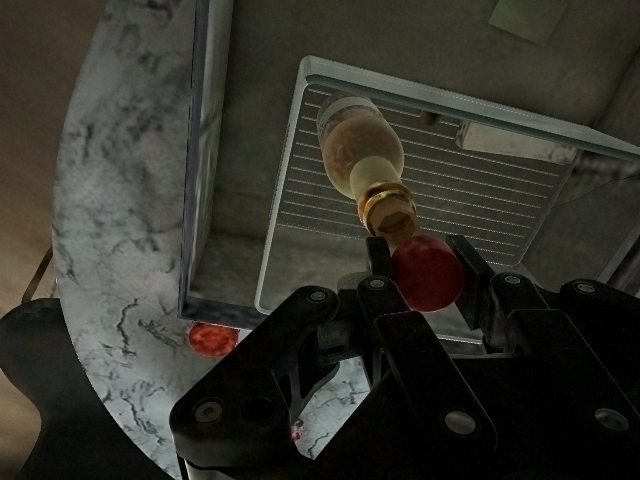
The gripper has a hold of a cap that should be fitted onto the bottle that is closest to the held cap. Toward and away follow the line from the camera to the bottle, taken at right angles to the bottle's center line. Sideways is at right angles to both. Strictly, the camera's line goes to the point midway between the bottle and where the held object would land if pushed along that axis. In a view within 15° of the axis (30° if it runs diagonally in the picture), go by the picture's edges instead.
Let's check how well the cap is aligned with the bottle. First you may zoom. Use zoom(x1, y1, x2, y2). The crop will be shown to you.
zoom(360, 190, 480, 310)
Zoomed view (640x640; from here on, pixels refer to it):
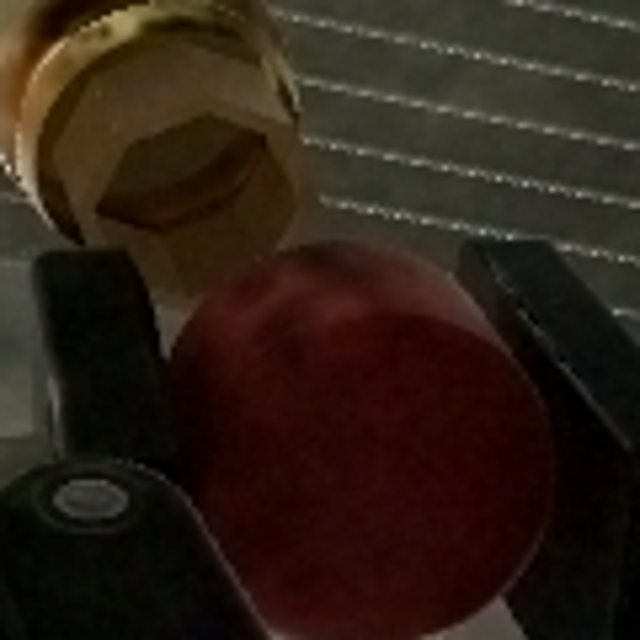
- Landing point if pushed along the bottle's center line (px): [243, 233]
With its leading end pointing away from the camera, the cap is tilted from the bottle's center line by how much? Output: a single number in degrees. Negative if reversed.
10
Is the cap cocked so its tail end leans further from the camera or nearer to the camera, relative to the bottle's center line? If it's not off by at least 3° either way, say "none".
Nearer
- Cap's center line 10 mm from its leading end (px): [363, 467]
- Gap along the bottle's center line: 24.1 mm
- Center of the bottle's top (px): [196, 208]
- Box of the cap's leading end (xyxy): [156, 238, 500, 558]
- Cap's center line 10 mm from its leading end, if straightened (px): [370, 488]
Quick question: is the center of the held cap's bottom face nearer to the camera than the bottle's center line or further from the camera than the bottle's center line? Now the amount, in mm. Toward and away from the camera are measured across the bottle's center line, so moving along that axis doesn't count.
Further, 4.1 mm
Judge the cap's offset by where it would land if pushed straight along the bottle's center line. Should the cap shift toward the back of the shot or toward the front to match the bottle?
Toward the front
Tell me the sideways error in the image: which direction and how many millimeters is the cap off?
Right, 2.4 mm
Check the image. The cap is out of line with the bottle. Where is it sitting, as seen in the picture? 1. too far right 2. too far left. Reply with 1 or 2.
1
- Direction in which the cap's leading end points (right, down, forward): [0.00, -0.36, 0.93]
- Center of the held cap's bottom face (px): [328, 403]
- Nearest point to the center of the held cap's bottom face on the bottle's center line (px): [275, 376]
